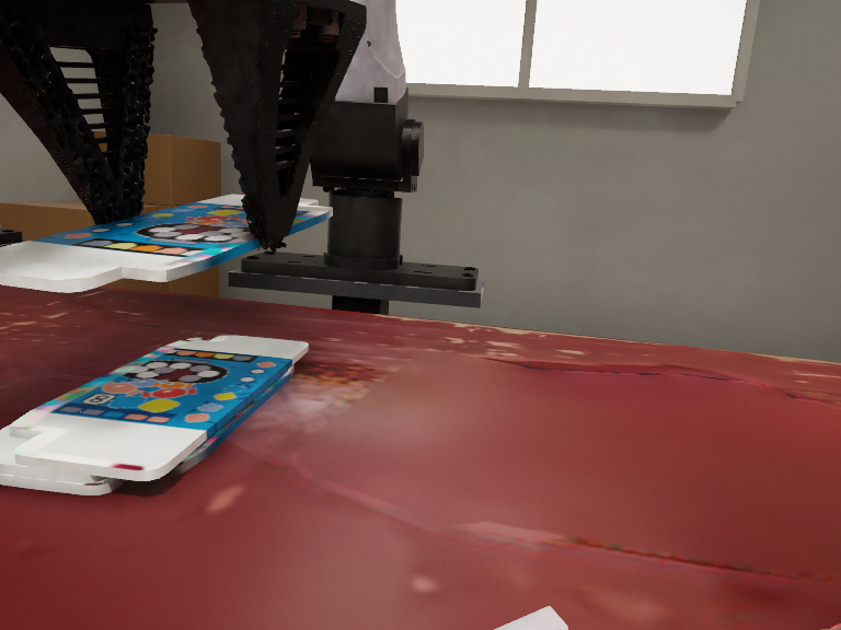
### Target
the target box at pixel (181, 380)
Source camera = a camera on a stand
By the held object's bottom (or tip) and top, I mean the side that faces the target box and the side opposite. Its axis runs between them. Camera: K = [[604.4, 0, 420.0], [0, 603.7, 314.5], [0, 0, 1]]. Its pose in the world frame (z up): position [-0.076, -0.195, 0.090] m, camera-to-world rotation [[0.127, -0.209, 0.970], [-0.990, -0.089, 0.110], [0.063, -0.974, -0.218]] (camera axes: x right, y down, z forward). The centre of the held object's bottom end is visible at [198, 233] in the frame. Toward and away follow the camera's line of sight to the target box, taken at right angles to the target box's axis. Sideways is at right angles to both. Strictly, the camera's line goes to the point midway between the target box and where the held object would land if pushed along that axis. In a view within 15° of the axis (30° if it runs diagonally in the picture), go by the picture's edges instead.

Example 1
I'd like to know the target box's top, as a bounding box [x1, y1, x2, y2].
[8, 335, 306, 470]

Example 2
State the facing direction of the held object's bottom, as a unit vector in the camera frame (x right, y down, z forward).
[-0.03, 0.94, 0.34]

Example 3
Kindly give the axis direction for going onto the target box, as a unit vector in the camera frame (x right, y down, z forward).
[-0.06, 0.97, 0.22]

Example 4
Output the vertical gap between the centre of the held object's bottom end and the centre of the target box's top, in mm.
57.0 mm

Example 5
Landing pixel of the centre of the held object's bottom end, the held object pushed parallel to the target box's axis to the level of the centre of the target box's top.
[200, 390]

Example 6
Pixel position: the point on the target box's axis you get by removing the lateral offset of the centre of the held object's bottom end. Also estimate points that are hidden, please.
[177, 229]

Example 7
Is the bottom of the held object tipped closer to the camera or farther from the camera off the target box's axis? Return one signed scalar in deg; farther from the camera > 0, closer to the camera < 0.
6

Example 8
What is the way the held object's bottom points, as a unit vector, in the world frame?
[0.12, -0.02, -0.99]

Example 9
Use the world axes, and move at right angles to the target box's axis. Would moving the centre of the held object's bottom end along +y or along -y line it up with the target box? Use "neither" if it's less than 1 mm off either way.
+y

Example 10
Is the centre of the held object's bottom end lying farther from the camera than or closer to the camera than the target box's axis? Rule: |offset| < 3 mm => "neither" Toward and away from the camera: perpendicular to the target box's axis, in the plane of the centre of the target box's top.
Closer

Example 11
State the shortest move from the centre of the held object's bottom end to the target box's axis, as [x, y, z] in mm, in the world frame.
[7.3, 11.5, 0.0]

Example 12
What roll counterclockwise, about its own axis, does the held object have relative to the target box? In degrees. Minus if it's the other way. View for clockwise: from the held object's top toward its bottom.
-9

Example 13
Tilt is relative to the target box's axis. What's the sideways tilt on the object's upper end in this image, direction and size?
Left, 4°

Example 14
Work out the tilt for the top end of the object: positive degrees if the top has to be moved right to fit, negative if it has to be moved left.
+4°
